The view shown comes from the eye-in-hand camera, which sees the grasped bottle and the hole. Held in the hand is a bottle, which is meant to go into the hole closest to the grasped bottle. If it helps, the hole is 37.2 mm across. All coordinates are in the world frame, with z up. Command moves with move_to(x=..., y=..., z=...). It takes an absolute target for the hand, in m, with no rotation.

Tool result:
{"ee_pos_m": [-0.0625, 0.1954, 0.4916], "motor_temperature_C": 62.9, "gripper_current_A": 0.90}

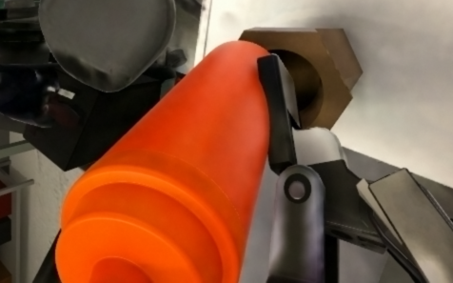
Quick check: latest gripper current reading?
0.90 A
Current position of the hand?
[-0.0625, 0.1954, 0.4916]
